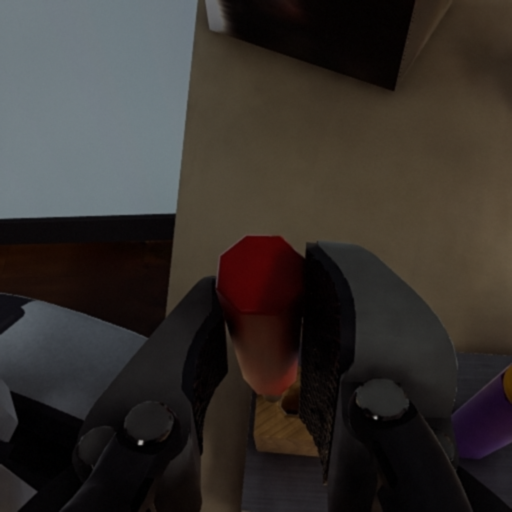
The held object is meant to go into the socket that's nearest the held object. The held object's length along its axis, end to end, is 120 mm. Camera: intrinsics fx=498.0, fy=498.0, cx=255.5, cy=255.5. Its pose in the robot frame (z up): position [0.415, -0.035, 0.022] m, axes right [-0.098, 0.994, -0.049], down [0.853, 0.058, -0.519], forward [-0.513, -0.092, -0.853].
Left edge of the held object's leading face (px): (262, 392)
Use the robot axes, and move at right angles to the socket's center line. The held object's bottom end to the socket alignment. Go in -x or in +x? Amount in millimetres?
+x, 2.6 mm
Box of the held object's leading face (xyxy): [262, 382, 282, 402]
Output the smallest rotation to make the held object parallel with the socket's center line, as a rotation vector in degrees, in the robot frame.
[0, -5, 0]
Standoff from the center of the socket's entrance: 0.6 mm
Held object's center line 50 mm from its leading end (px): (269, 361)
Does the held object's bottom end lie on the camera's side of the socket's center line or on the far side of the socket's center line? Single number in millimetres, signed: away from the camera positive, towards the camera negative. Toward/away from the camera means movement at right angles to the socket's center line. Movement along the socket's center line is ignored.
3.3
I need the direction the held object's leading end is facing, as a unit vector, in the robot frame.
[-0.08, -0.01, -1.00]
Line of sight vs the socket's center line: 15°
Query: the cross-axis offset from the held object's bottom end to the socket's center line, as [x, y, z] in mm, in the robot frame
[2.6, 8.6, 0.0]
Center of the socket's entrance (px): (292, 400)
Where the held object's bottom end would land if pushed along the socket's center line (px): (272, 392)
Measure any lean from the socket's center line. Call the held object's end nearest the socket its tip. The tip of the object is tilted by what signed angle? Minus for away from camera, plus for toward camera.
-5°
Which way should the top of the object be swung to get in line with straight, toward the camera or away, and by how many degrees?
Away from the camera, 5°
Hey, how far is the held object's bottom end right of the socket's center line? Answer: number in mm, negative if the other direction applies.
-8.3
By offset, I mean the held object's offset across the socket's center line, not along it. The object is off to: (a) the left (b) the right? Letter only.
a
